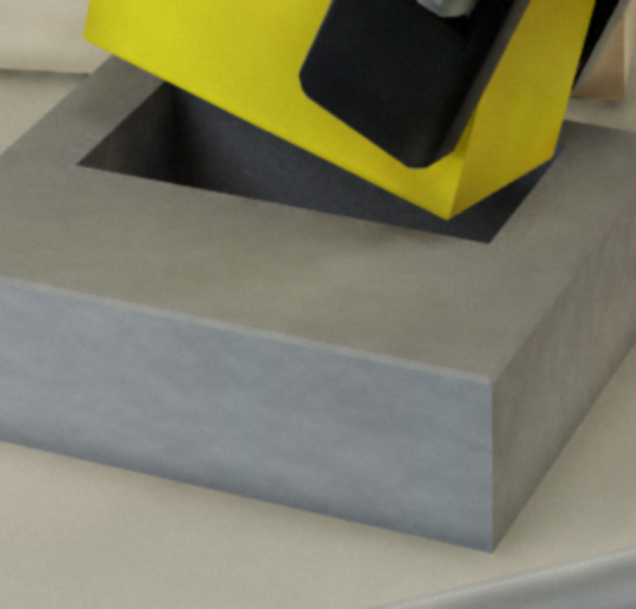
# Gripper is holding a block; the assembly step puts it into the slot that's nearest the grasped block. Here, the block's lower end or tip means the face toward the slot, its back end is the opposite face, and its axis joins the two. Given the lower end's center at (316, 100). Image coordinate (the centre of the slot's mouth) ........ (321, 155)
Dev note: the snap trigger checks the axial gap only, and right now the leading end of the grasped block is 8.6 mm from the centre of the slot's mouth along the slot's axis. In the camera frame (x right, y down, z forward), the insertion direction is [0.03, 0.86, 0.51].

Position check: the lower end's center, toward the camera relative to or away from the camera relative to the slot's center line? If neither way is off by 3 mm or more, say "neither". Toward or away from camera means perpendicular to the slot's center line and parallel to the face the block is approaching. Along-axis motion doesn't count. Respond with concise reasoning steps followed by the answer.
Lower end at (316, 100), slot at (321, 155)
Gap along the axis ≈ 8.6 mm
Pushed straight in, it lands at (318, 156)
Its miss has a component of 0.3 px toward the camera
Scale that way ≈ 3.36 px/mm
Offset = 0.3 / 3.36 = 0.1 mm
Answer: neither
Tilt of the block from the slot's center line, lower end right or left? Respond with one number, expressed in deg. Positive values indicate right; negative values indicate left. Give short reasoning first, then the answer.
Lower end at (316, 100)
10 mm back along its center line: (331, 35)
If it were straight, that would be at (314, 34)
The difference has a component of 17.4 px right
At about 7.35 px/mm, that's 17.4 / 7.35 = 2.4 mm
Its back end leans asin(2.4 / 10) = 14° that way, so its lower end points left
Answer: -14
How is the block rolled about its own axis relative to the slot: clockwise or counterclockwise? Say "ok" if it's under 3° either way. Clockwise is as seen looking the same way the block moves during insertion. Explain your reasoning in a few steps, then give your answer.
Across its lower end, its midline runs from (141, 15) to (501, 190)
Matched to the slot, that would run from (123, 24) to (516, 179)
So it's rolled about 9° clockwise
Answer: clockwise
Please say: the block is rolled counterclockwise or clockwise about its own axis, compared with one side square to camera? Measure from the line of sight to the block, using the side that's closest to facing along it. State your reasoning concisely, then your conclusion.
Across its lower end, its midline runs from (141, 15) to (501, 190)
Square to the camera, that would run from (101, 50) to (530, 150)
So it's rolled about 28° clockwise
Answer: clockwise
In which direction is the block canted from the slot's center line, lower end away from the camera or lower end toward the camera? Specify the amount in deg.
0°
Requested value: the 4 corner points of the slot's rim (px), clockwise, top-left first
(75, 165), (170, 76), (566, 146), (489, 243)
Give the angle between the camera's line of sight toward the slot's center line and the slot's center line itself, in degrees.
62
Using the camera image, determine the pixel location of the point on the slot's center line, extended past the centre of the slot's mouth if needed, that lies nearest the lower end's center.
(319, 100)
